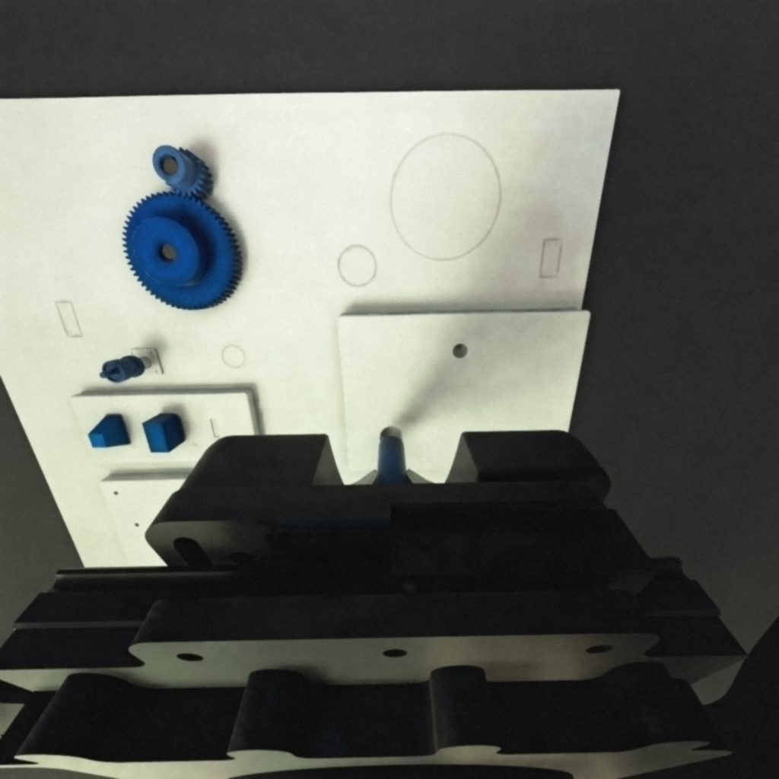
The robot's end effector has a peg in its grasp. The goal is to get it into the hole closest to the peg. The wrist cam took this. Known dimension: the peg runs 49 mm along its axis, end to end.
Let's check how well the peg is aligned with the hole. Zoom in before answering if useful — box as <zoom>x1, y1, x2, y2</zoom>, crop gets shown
<zoom>350, 410, 450, 510</zoom>
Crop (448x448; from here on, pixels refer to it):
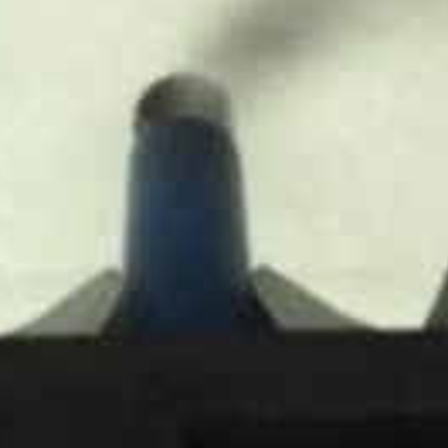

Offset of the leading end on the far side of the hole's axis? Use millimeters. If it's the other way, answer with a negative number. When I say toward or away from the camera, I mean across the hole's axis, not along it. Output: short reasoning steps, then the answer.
Leading end at [185, 163], hole at [183, 125]
Gap along the axis ≈ 15.2 mm
Pushed straight in, it lands at [183, 113]
Its miss has a component of 11.2 px towards the camera
Scale that way ≈ 6.01 px/mm
Offset = 11.2 / 6.01 = 1.9 mm
Final answer: -1.9

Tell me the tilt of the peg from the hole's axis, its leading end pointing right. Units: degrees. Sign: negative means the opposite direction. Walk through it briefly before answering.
Leading end at [185, 163]
30 mm back along its center line: [187, 295]
If it were straight, that would be at [188, 289]
The difference has a component of 1.5 px left
At about 8.43 px/mm, that's 1.5 / 8.43 = 0.2 mm
Its rear end leans asin(0.2 / 30) = 0° that way
Final answer: 0

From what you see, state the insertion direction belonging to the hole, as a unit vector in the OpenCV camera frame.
[-0.01, -0.31, 0.95]

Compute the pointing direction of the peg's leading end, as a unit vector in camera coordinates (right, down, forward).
[0.00, -0.34, 0.94]

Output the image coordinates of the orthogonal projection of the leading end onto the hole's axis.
[184, 175]
